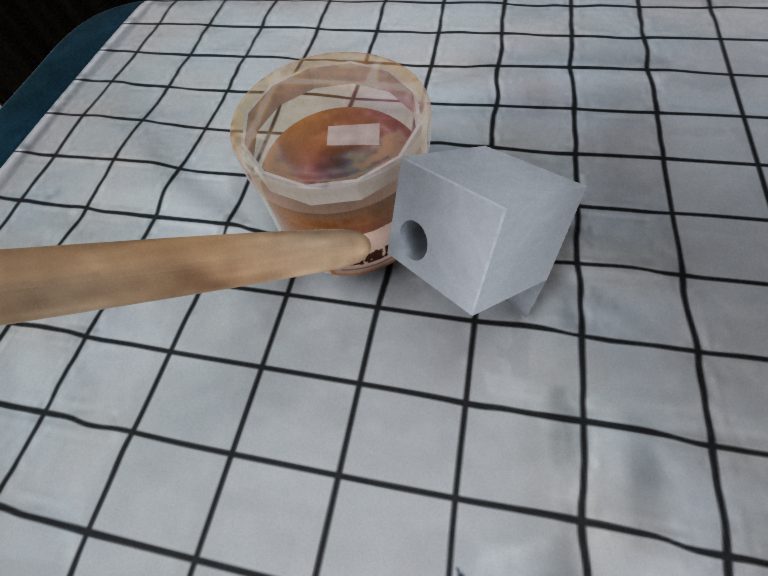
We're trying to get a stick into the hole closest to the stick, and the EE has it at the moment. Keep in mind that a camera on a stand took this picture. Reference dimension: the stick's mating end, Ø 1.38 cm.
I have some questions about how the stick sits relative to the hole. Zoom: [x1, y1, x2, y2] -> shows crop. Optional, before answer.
[220, 110, 500, 390]
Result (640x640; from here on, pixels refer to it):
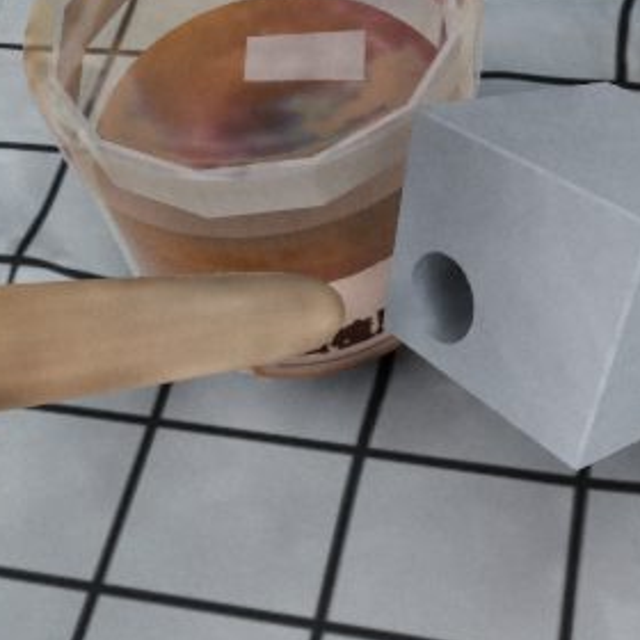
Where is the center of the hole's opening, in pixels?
[440, 298]
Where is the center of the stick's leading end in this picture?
[333, 309]
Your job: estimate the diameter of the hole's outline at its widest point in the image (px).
94 px
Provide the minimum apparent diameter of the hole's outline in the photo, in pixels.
61 px
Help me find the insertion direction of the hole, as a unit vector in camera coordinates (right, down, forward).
[0.78, -0.28, 0.57]
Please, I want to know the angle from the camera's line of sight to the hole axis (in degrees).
49.7°
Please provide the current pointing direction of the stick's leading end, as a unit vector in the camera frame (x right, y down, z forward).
[0.78, -0.16, 0.60]
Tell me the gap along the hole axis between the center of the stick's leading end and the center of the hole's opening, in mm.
19 mm
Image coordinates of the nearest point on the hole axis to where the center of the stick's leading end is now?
[346, 325]
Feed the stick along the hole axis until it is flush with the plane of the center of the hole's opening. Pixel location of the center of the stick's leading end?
[427, 284]
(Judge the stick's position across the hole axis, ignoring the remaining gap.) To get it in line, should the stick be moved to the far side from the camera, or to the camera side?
To the camera side, 2 mm.
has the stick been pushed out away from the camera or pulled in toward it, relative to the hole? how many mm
pushed out away from the camera, 2 mm
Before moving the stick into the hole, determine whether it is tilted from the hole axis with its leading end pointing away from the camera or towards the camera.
away
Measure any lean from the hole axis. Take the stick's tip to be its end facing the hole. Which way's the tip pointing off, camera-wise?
Away from the camera.
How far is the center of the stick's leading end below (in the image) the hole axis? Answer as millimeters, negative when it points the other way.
-3
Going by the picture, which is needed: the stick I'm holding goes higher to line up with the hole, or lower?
lower
